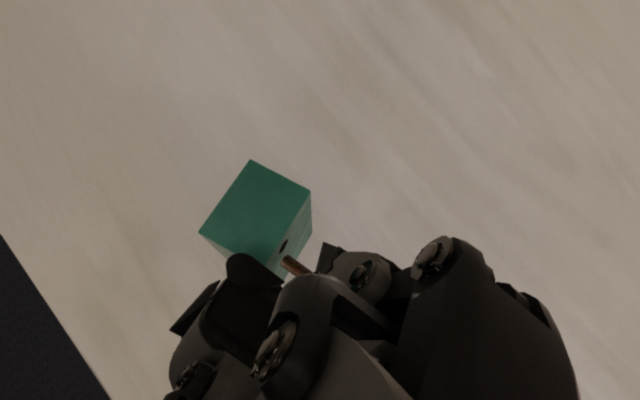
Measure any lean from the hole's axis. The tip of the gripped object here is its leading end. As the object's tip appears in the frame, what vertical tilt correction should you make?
Tip tilted down

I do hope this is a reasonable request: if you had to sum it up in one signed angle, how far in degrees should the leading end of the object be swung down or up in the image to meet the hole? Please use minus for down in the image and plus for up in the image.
-6°

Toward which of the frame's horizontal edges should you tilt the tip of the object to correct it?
Toward the bottom edge

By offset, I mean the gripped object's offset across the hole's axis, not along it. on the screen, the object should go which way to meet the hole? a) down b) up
b

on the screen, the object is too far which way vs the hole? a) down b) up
a

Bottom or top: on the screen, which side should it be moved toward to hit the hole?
top
